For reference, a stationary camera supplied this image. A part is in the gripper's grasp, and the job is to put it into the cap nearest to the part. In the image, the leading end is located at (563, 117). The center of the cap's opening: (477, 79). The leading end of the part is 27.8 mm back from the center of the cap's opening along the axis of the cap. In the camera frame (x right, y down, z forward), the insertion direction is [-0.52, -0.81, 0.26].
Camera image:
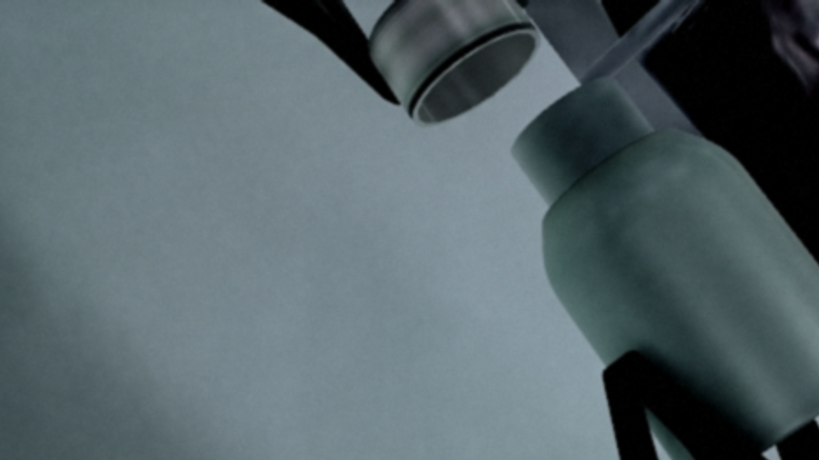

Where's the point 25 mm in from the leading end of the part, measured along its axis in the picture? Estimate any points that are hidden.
(607, 177)
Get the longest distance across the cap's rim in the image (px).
140
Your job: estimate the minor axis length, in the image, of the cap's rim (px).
45
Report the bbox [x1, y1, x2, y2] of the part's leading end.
[511, 76, 616, 157]
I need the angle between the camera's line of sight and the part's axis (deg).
74
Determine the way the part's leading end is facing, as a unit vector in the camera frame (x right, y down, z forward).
[-0.54, -0.80, 0.27]
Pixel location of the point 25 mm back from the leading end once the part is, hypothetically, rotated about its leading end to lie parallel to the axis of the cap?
(606, 178)
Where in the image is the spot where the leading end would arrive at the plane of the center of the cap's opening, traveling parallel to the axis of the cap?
(517, 52)
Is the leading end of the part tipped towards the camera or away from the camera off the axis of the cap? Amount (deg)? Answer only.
0°
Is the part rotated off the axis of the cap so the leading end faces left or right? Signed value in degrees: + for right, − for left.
-1
